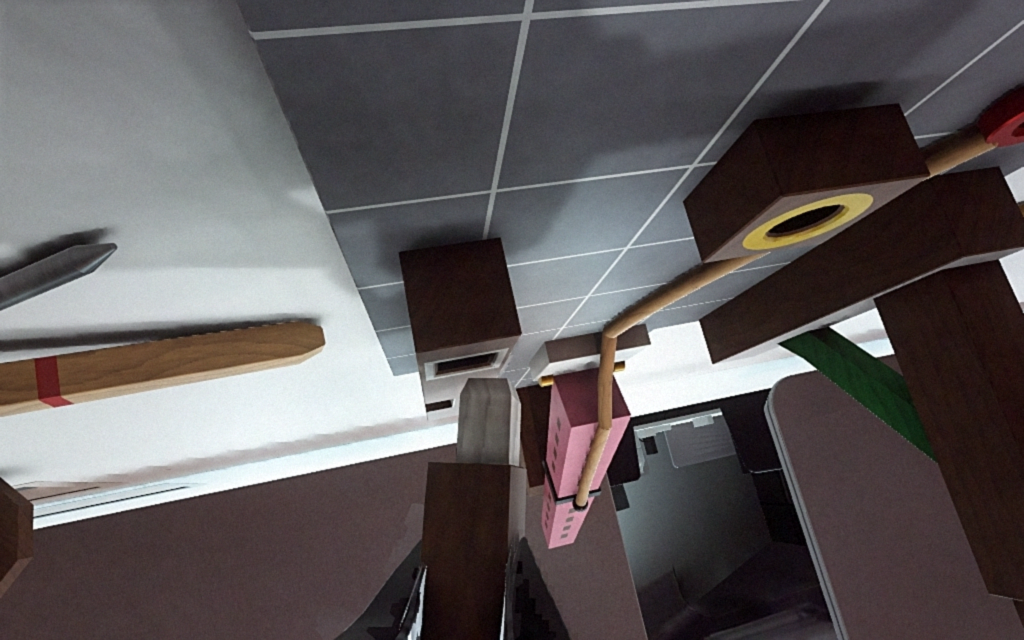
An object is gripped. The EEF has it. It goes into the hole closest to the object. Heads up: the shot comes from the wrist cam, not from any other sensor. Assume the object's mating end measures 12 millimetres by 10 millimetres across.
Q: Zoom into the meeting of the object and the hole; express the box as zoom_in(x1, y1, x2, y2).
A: zoom_in(230, 210, 600, 580)
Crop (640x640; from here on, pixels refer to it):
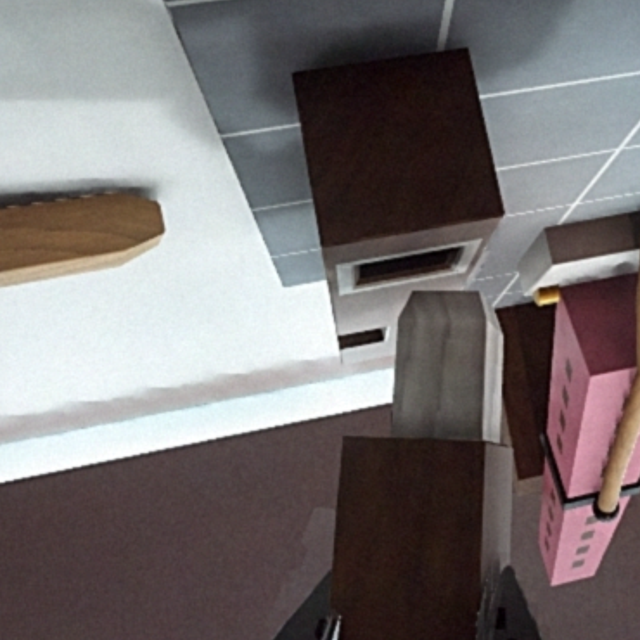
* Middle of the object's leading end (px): (454, 298)
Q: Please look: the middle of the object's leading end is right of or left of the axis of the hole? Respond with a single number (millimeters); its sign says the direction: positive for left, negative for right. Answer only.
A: -4.7
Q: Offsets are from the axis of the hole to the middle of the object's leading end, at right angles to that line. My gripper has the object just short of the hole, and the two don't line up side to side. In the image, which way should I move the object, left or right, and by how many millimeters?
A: Left, 4.7 mm
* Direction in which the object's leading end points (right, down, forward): [0.04, -0.96, 0.28]
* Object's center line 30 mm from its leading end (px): (440, 577)
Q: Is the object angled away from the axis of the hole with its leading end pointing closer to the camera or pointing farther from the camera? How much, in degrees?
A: Farther, 1.5 deg
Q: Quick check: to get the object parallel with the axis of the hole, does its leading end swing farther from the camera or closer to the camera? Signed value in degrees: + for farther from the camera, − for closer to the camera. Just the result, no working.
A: -1.5
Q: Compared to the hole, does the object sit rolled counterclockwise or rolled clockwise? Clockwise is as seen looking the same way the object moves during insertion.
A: Counterclockwise
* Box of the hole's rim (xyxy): [356, 246, 461, 288]
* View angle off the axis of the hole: 79.2 deg
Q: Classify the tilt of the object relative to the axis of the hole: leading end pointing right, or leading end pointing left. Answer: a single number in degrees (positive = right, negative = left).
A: 14.1
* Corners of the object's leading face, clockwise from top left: (407, 289), (482, 290), (497, 306), (428, 305)
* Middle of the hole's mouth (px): (406, 268)
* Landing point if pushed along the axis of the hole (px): (447, 264)
